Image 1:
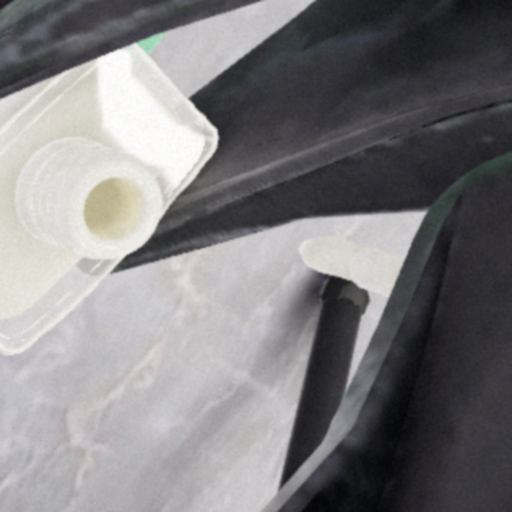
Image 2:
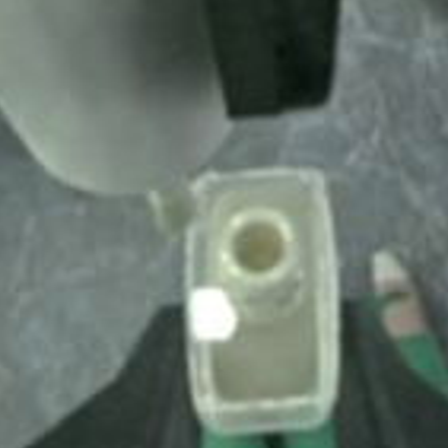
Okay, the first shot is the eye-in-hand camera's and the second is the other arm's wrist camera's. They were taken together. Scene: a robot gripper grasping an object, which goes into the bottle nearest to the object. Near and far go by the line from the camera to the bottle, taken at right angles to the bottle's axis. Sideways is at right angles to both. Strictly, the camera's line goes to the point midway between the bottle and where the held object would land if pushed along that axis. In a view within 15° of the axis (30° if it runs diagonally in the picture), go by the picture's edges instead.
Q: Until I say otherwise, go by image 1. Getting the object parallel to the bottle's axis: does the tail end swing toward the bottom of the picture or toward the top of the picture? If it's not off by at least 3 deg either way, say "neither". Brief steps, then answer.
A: Leading end at (310, 248)
10 mm back along its center line: (364, 266)
If it were straight, that would be at (363, 264)
The difference has a component of 1.7 px toward the bottom of the picture
At about 11.25 px/mm, that's 1.7 / 11.25 = 0.2 mm
Its tail end leans asin(0.2 / 10) = 1° that way, so its leading end points toward the top of the picture
Answer: neither

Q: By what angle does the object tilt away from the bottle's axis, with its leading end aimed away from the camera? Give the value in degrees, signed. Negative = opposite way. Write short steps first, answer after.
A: If it were straight, the object would be seen about 30° from end-on
It's seen about 31° from end-on
Its tail end leans 31 - 30 = 1° further from the camera, so its leading end points nearer to the camera
Answer: -1

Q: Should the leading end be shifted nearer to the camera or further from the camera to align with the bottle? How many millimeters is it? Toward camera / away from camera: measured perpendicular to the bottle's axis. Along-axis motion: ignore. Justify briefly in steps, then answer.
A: Image 1: leading end at (310, 248), bottle at (115, 208)
Image 2: leading end at (183, 222), bottle at (259, 246)
Let g be the gap along the axis, d the offset away from image 1's camera, and s the offset downward in image 1
s ≈ -2.1 mm
In image 1 it looks 18.7 mm out along the axis: 0.4 g + 0.92 d + 0.01 s = 18.7
In image 2 it looks 3.1 mm out along the axis: 0.31 g - 0.38 d + 0.87 s = 3.1
Solving: g = 26.6 mm, d = 8.8 mm
Answer: Nearer, 8.8 mm
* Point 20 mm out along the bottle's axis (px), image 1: (195, 235)
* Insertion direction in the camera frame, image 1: [-0.52, 0.00, 0.86]
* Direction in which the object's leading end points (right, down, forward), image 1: [-0.53, -0.02, 0.85]
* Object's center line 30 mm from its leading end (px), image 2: (121, 71)
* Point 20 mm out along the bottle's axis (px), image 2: (253, 189)
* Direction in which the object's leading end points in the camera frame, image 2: [0.02, 0.39, 0.92]
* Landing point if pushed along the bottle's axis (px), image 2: (207, 294)
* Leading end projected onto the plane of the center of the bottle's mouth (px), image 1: (192, 211)

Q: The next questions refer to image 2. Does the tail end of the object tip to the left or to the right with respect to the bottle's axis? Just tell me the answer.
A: Left

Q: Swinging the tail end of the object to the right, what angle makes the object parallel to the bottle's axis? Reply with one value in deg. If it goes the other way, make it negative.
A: 2
